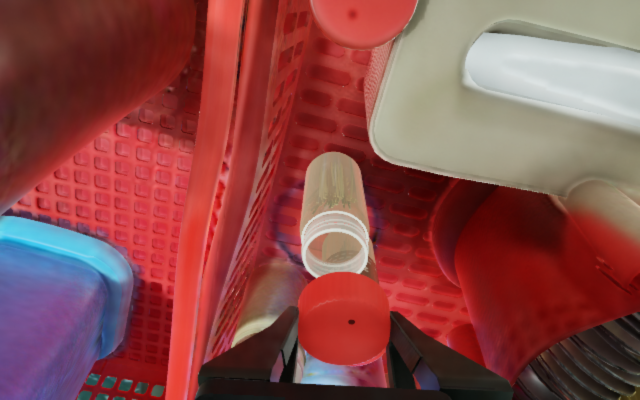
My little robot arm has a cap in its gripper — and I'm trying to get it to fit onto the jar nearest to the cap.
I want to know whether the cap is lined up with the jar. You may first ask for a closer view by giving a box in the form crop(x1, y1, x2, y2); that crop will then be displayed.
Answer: crop(270, 200, 430, 360)
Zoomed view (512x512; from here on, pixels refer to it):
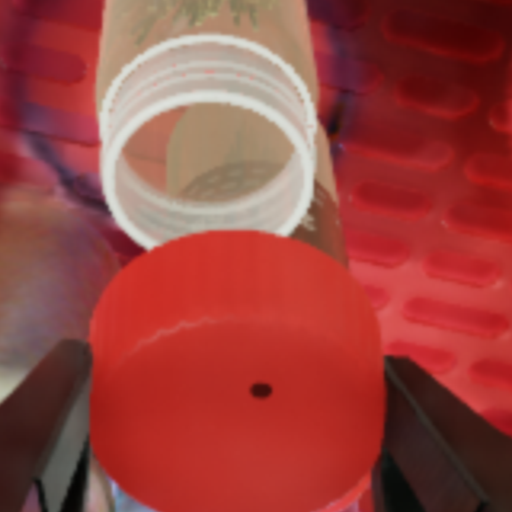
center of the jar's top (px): (208,183)
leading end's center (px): (234,343)
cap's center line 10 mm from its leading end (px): (235,394)
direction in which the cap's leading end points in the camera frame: [0.03, -0.48, 0.88]
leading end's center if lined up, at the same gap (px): (211,297)

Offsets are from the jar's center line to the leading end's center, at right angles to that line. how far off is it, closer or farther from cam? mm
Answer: farther, 9 mm

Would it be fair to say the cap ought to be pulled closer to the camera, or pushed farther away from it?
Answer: pulled

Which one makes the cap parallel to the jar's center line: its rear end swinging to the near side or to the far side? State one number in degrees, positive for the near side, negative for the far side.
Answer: 0.2

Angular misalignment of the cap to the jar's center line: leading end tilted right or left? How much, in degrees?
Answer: right, 0.8°
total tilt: 0.9°
